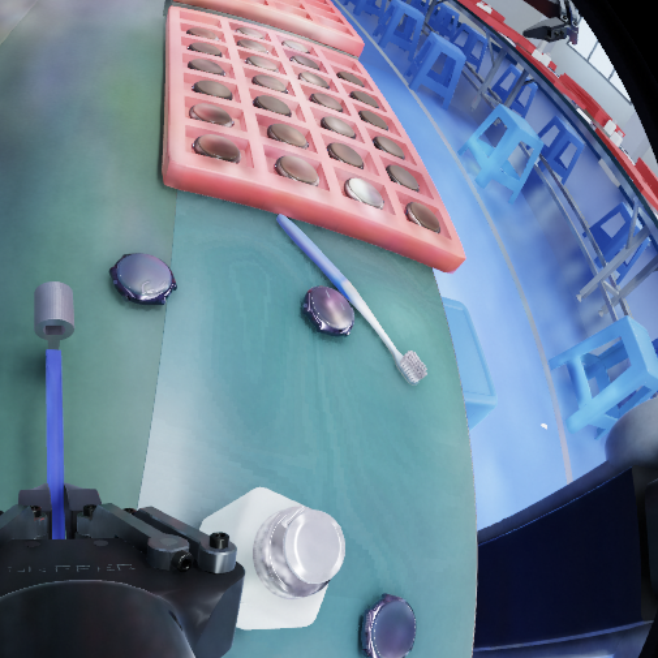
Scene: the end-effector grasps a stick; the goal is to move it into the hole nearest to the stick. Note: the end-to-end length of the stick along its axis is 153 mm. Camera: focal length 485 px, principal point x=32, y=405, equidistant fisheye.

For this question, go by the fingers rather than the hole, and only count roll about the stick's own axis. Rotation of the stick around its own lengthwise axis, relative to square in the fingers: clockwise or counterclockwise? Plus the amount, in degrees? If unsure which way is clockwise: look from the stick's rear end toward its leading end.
Can't tell exactly from this view: probably between 16.0° clockwise and 21.0° counterclockwise. I'd look again from closer, or from another side.
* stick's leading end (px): x=53, y=350
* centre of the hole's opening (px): x=54, y=330
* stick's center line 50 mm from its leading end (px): x=55, y=436
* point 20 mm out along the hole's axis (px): x=54, y=361
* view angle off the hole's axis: 56.4°
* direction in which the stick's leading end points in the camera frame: [0.00, -0.91, 0.42]
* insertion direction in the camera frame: [0.01, -0.91, 0.42]
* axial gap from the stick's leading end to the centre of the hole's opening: 0.0131 m
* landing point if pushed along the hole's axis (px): x=53, y=329
